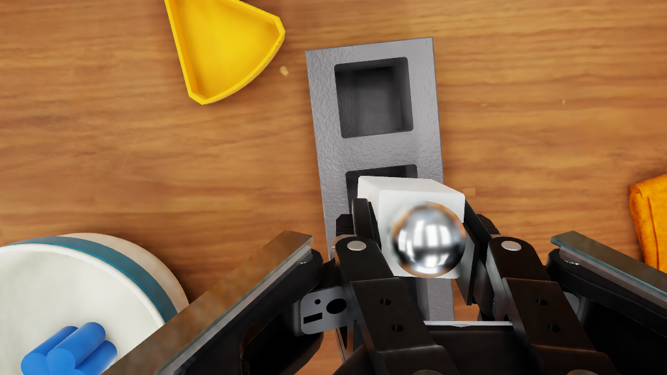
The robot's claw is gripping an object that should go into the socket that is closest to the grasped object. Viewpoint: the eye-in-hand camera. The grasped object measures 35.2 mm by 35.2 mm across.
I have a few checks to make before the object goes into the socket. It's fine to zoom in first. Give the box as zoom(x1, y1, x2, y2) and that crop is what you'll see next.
zoom(260, 120, 490, 350)
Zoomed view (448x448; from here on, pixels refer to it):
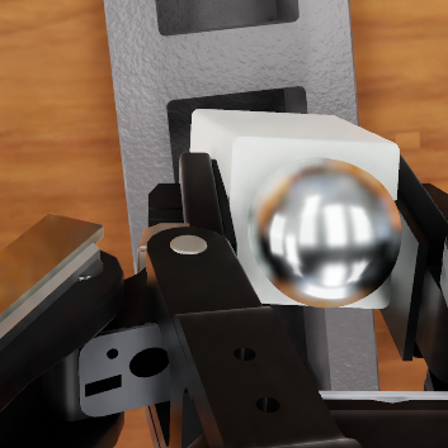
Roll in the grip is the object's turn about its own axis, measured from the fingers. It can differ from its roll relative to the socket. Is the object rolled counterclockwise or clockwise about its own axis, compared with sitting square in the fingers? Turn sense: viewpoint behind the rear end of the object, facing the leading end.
clockwise
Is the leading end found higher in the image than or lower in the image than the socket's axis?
lower
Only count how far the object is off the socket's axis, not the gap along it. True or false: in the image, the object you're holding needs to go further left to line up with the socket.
True
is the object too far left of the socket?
no
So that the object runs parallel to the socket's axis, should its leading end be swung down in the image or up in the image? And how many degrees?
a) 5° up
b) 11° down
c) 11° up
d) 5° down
a
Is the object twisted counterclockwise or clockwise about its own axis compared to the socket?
clockwise
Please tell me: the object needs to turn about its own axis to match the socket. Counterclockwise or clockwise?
counterclockwise
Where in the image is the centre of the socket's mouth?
(242, 161)
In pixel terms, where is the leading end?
(261, 185)
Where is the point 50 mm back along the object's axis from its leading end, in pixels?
(300, 214)
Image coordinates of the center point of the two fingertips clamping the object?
(287, 202)
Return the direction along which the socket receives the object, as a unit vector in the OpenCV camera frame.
[-0.02, -0.13, 0.99]
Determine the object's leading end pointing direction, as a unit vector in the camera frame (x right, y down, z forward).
[-0.01, -0.05, 1.00]
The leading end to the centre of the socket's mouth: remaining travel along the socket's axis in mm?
Unclear when looking along the axis: about 0 to 22 mm. A look from the side would help.
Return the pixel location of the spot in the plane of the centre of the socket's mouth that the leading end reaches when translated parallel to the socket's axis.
(251, 172)
